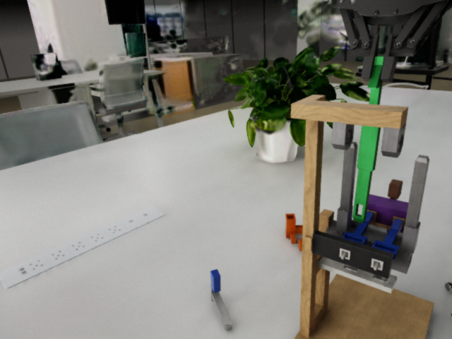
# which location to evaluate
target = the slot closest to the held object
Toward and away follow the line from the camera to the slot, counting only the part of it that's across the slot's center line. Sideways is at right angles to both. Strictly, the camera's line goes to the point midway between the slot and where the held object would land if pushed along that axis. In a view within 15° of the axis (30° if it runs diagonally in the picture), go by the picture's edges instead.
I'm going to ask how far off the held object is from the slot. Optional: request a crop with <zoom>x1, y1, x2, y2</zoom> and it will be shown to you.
<zoom>310, 150, 410, 250</zoom>
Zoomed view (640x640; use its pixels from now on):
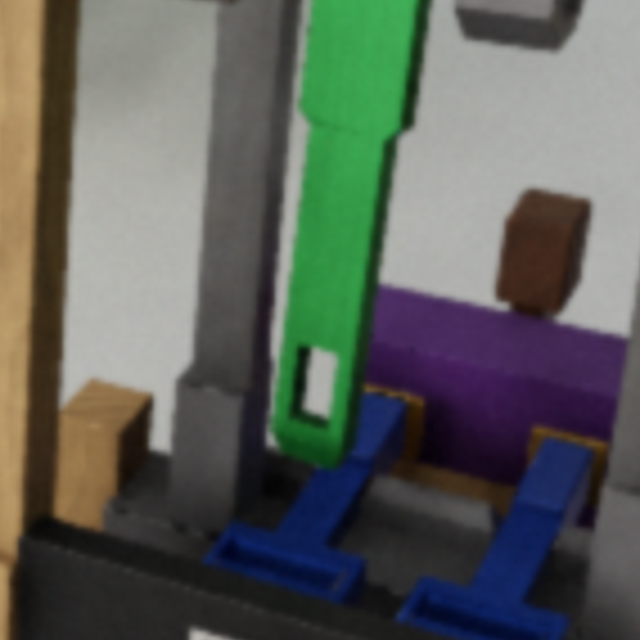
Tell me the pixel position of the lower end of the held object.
(309, 460)
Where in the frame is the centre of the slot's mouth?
(283, 562)
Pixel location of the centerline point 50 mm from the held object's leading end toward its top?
(349, 163)
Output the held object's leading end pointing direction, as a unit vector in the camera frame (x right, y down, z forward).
[-0.01, 0.95, 0.30]
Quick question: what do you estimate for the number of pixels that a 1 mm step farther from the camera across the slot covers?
3.3
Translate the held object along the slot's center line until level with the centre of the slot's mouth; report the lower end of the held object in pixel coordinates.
(300, 557)
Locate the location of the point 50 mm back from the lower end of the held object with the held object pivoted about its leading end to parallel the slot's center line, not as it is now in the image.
(338, 173)
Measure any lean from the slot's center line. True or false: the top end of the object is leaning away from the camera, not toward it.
True
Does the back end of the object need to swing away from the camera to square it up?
No
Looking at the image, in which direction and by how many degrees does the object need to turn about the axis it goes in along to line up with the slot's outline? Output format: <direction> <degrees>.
counterclockwise 10
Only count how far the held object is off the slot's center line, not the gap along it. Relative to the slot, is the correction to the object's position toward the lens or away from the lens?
Toward the lens
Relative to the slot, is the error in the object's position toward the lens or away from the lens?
Away from the lens
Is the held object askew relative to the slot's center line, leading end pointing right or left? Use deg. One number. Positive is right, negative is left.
-2
